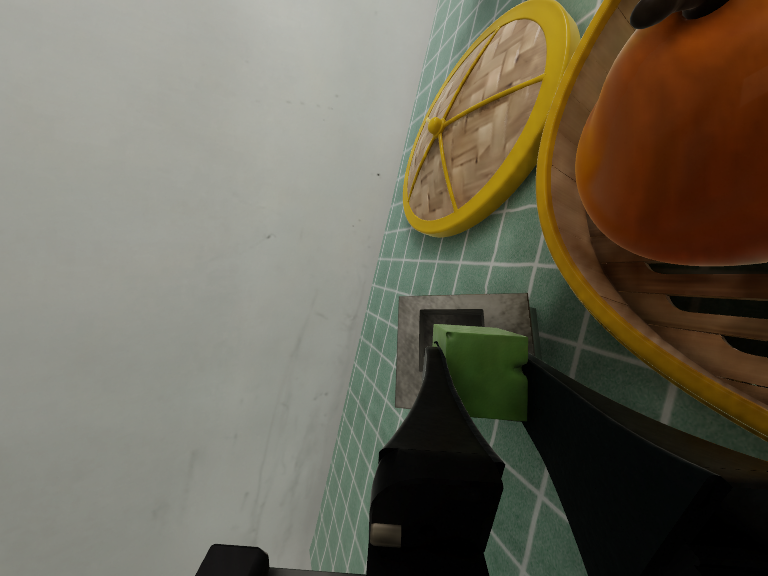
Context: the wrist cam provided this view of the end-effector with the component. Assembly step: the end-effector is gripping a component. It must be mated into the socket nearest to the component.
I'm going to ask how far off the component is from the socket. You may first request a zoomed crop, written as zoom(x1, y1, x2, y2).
zoom(370, 250, 560, 440)
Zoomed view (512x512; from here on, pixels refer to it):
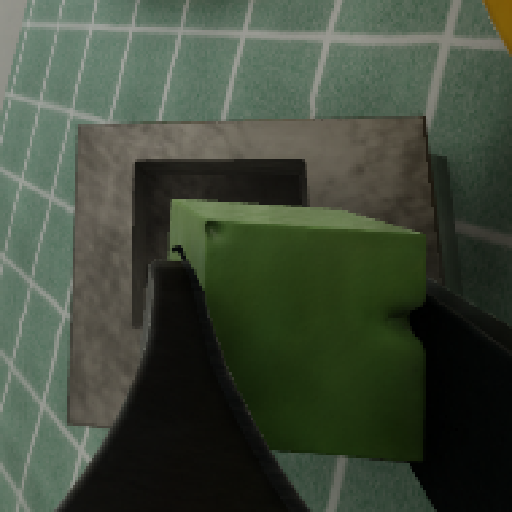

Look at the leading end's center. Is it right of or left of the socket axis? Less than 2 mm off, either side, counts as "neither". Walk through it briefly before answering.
Leading end at (252, 291), socket at (219, 244)
Gap along the axis ≈ 8.2 mm
Pushed straight in, it lands at (252, 291)
Its miss has a component of 29.1 px right
Scale that way ≈ 4.89 px/mm
Offset = 29.1 / 4.89 = 6.0 mm
Answer: Right

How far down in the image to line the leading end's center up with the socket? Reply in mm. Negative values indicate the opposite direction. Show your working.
Leading end at (252, 291), socket at (219, 244)
Gap along the axis ≈ 8.2 mm
Pushed straight in, it lands at (252, 291)
Its miss has a component of 47.8 px down in the image
Scale that way ≈ 4.86 px/mm
Offset = 47.8 / 4.86 = 9.8 mm
Answer: -9.8

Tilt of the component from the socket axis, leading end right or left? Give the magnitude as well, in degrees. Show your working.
Leading end at (252, 291)
30 mm back along its center line: (315, 338)
If it were straight, that would be at (252, 287)
The difference has a component of 57.5 px right
At about 6.87 px/mm, that's 57.5 / 6.87 = 8.4 mm
Its tail end leans asin(8.4 / 30) = 16° that way, so its leading end points left
Answer: Left, 16 deg

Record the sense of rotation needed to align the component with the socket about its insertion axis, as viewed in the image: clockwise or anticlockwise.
anticlockwise

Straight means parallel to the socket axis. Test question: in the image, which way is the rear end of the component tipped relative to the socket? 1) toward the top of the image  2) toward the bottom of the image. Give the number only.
2

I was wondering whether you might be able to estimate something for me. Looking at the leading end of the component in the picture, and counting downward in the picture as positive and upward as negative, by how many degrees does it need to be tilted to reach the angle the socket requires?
+14°
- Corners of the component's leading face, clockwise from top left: (170, 198), (343, 208), (336, 385), (161, 373)
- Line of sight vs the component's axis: 21 deg
